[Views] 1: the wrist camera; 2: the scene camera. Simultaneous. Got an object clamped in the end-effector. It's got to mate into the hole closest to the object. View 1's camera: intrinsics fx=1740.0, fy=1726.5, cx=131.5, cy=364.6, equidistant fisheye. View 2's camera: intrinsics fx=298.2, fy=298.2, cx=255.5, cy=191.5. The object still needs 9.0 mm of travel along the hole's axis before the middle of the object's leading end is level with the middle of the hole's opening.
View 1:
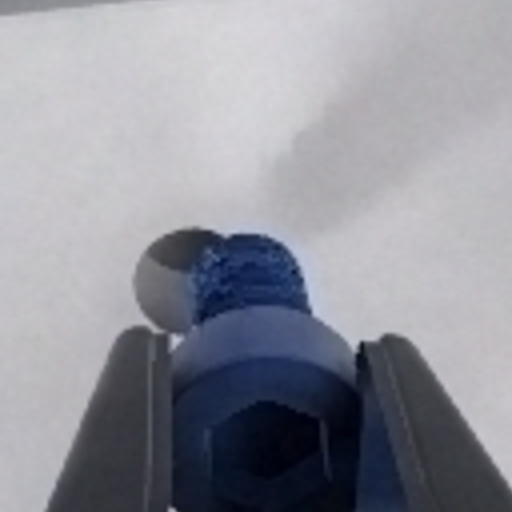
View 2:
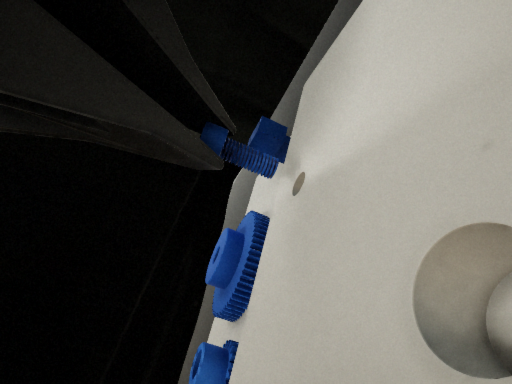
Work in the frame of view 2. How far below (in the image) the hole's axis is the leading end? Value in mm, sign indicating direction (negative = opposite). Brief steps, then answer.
Leading end at [274, 169], hole at [298, 183]
Gap along the axis ≈ 9.0 mm
Pushed straight in, it lands at [296, 178]
Its miss has a component of 3.9 px up in the image
Scale that way ≈ 2.79 px/mm
Offset = 3.9 / 2.79 = 1.4 mm
Answer: -1.4
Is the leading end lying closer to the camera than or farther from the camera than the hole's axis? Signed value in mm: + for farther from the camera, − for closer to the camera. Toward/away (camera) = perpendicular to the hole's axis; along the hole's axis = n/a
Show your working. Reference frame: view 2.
View 2: leading end at [274, 169], hole at [298, 183]
View 1: leading end at [245, 284], hole at [193, 283]
Let g be the gap along the axis, d the offset away from view 2's camera, and s the offset downward in view 2
s ≈ -1.4 mm
In view 2 it looks 10.1 mm out along the axis: 0.95 g + 0.31 d = 10.1
In view 1 it looks 0.3 mm out along the axis: 0.37 g - 0.78 d - 0.5 s = 0.3
Solving: g = 9.1 mm, d = 4.8 mm
Answer: 4.8
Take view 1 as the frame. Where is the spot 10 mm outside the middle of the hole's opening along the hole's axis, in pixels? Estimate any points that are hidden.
[197, 335]
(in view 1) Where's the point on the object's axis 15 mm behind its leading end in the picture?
[254, 367]
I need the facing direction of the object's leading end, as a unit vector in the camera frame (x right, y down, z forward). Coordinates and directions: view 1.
[0.02, -0.40, 0.92]
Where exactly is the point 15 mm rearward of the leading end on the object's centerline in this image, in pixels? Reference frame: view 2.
[235, 153]
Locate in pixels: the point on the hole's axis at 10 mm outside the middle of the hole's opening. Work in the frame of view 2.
[272, 172]
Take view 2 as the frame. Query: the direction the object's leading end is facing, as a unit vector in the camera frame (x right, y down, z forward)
[0.92, 0.35, 0.19]
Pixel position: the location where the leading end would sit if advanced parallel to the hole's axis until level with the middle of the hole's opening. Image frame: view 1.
[238, 240]
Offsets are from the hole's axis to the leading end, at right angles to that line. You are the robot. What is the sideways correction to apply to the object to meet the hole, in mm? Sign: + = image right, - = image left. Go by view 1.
-3.8 mm
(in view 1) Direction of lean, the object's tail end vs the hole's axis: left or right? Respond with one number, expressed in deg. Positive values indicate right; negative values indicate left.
-1
